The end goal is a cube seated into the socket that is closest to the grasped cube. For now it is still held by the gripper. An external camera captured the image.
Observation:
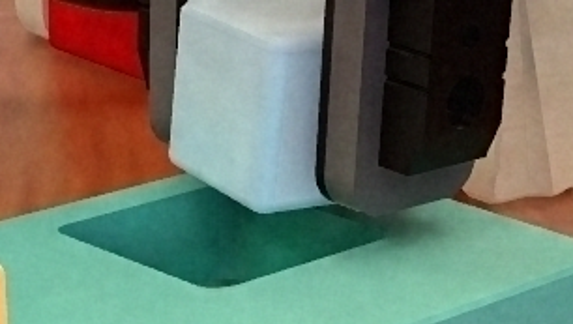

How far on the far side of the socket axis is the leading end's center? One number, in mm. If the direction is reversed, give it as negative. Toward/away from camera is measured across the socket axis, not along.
9.2
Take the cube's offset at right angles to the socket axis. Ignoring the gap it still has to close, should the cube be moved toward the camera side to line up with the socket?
Yes
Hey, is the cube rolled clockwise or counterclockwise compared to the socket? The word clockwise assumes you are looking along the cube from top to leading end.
clockwise
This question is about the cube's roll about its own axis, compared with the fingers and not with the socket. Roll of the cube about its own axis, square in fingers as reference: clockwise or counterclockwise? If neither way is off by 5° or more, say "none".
clockwise
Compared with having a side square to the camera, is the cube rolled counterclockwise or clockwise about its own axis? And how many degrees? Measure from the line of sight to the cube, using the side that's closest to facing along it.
counterclockwise, 31.1°
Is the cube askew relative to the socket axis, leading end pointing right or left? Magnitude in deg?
left, 0.7°
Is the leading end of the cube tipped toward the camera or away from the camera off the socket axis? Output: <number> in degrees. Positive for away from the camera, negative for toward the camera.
-0.2
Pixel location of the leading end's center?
(299, 178)
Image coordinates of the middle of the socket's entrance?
(223, 232)
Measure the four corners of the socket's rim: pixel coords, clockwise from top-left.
(47, 229), (231, 180), (396, 235), (213, 292)
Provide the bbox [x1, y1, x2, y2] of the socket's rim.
[47, 180, 396, 292]
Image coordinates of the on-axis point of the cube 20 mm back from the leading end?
(304, 24)
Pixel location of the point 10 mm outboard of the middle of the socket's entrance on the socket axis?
(223, 155)
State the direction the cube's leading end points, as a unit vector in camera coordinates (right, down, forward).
[-0.06, 0.92, 0.38]
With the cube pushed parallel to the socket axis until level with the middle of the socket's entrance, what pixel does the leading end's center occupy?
(298, 211)
